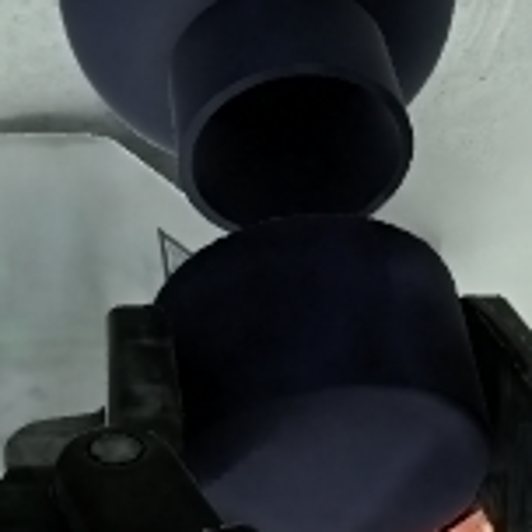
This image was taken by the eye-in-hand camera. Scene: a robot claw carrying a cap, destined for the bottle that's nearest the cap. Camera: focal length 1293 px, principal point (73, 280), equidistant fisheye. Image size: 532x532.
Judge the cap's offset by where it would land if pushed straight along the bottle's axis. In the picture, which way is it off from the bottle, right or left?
left

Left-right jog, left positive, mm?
-3.6 mm

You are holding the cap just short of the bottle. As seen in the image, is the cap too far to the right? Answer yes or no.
No
